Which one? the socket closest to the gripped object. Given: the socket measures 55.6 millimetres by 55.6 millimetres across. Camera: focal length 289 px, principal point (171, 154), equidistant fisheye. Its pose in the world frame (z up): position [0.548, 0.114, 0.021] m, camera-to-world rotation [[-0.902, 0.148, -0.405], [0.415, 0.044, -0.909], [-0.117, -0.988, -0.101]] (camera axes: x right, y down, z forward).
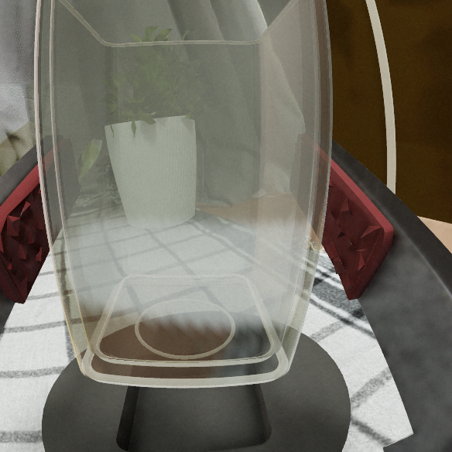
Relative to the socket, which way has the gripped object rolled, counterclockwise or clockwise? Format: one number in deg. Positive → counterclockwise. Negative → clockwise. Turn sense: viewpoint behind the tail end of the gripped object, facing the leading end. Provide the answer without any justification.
0
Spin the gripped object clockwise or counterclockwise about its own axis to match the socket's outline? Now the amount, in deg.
0°
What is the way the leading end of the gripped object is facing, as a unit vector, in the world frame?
[0.10, -0.02, -0.99]
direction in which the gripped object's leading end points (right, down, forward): [0.02, 1.00, 0.08]
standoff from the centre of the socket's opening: 44.7 mm
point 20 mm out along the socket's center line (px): (188, 367)
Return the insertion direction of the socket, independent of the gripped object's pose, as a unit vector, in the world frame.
[0.00, 0.00, -1.00]
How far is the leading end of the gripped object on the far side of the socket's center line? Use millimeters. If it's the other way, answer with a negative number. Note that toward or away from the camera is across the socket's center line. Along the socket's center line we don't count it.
-4.2
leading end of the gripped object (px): (185, 326)
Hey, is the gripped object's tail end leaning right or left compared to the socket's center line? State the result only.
right
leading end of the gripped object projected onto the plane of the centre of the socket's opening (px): (195, 403)
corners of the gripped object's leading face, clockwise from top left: (117, 283), (252, 282), (294, 380), (75, 381)
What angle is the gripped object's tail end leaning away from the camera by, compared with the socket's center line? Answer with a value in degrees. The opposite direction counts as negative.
1
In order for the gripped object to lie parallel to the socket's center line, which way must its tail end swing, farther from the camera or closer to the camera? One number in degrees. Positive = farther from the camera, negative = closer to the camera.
-1
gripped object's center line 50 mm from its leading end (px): (184, 168)
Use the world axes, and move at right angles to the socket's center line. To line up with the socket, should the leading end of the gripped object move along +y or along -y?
-y
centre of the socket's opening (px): (192, 396)
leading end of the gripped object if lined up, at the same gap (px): (181, 319)
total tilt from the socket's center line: 6°
